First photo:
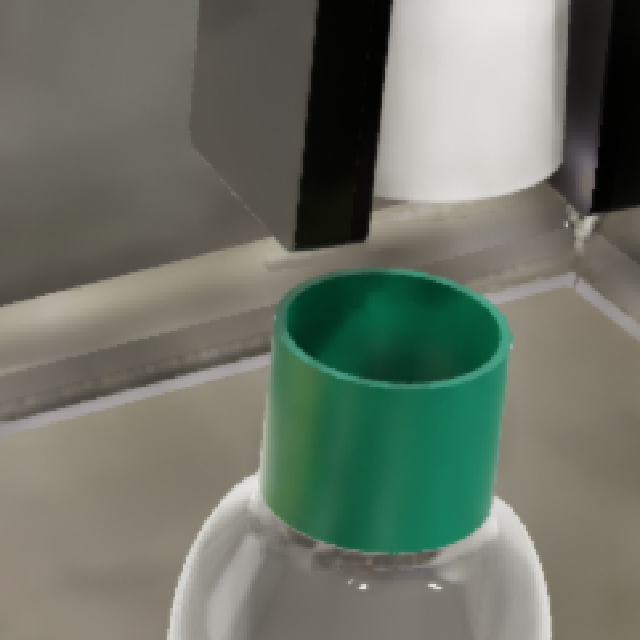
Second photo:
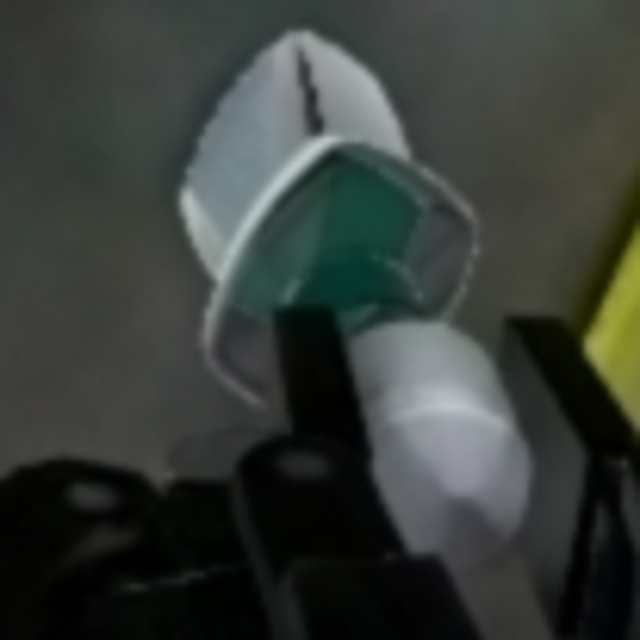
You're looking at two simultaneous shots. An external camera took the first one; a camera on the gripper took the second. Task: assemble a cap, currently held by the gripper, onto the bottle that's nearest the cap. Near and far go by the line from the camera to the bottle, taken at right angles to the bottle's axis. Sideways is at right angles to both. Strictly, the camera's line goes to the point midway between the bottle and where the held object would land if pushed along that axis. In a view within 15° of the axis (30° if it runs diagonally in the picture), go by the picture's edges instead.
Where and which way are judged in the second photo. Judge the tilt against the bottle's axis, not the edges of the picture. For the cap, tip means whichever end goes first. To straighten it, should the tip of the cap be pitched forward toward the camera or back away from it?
The tip should be pitched back away from the camera.

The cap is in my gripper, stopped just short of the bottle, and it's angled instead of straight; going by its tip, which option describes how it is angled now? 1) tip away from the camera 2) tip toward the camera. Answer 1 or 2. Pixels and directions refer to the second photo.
2

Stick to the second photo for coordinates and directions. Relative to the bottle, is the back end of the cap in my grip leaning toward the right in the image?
No

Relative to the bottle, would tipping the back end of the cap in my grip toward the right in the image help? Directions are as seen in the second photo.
Yes

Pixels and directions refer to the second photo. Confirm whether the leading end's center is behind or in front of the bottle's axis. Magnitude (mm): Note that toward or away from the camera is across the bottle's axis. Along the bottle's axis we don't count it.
In front, 2.7 mm

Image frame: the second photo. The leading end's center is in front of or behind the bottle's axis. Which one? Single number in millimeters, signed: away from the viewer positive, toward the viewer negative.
-2.7
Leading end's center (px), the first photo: (425,149)
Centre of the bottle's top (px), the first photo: (393,327)
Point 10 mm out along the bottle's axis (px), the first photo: (404,224)
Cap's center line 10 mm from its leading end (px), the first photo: (429,36)
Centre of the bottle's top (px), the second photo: (373,370)
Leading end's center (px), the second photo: (405,406)
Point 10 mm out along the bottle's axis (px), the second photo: (386,401)
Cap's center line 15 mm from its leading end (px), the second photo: (428,478)
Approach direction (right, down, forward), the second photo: [-0.05, -0.39, 0.92]
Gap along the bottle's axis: 19.0 mm
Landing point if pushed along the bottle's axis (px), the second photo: (379,346)
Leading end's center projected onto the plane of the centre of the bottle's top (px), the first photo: (404,347)

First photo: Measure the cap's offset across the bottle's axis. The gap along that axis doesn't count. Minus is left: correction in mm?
-1.1 mm

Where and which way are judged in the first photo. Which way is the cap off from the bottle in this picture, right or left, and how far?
Right, 1.1 mm
